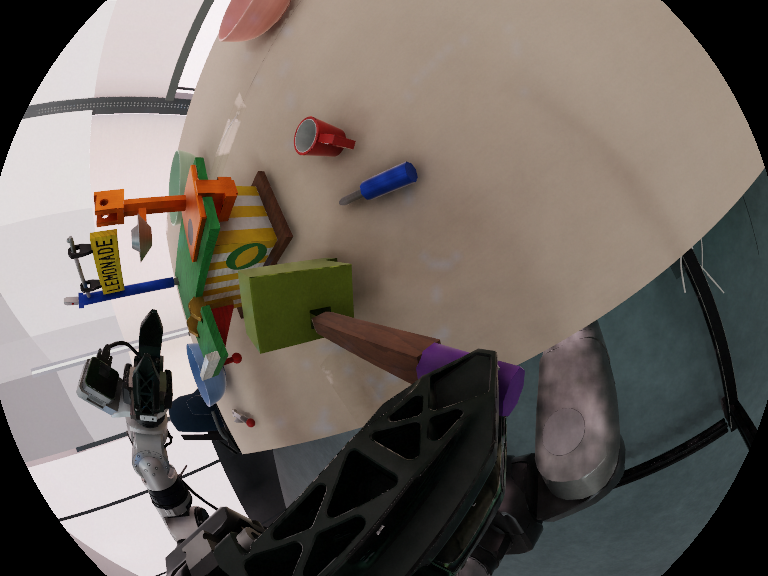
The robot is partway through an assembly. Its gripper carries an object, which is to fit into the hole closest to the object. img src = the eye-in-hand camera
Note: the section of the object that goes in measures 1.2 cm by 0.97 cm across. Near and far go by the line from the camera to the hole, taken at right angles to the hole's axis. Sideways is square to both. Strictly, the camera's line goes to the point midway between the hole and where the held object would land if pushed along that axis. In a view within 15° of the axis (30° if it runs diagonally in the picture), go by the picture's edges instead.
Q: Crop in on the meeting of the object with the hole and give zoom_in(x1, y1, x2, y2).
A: zoom_in(260, 280, 360, 380)
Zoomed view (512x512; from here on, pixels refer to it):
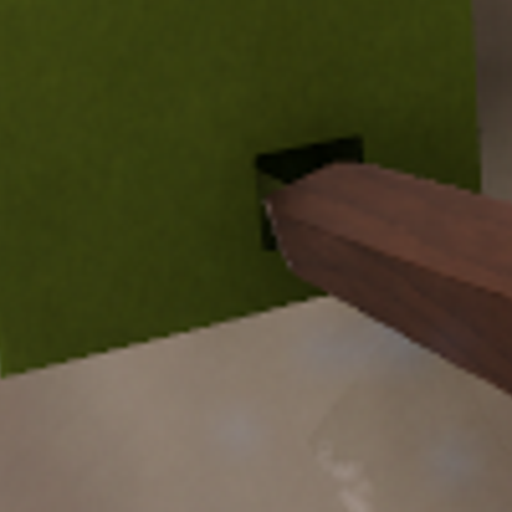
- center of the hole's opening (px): [312, 192]
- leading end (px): [307, 207]
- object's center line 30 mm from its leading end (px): [475, 278]
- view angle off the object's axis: 31°
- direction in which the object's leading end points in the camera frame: [-0.66, -0.11, 0.74]
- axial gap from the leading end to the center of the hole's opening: 10.1 mm
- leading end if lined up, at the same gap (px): [354, 215]
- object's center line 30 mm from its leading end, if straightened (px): [463, 293]
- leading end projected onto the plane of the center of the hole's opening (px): [266, 185]
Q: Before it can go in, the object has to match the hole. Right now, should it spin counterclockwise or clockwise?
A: clockwise
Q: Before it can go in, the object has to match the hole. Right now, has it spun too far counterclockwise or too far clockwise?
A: counterclockwise
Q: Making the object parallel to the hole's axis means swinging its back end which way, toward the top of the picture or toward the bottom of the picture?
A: down
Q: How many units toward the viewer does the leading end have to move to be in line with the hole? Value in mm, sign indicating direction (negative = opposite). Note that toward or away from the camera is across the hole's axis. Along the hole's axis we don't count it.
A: -5.5
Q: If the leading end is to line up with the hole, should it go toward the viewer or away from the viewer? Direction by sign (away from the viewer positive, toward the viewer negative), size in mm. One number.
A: 5.5
